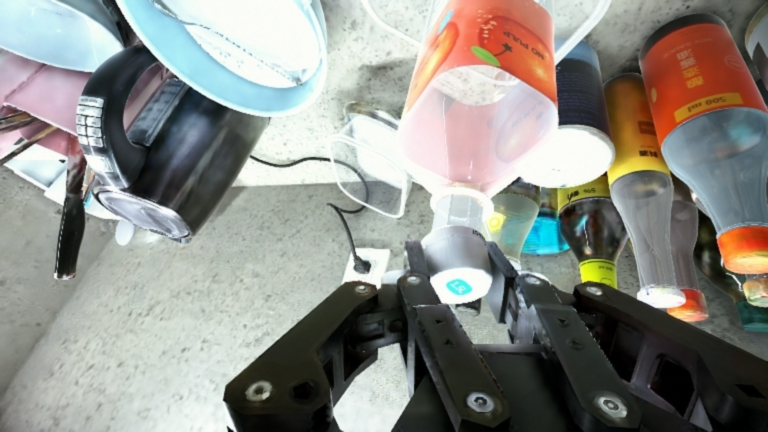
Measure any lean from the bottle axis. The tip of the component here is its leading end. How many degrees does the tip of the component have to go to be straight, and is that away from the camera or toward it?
12°, toward the camera
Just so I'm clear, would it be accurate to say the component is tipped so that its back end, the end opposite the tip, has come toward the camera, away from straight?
Yes
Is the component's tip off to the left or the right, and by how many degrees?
The left, 14°
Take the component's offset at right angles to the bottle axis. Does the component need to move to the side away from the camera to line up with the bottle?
Yes
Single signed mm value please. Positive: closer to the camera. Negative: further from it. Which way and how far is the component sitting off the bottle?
7.7
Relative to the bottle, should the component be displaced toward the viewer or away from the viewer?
Away from the viewer
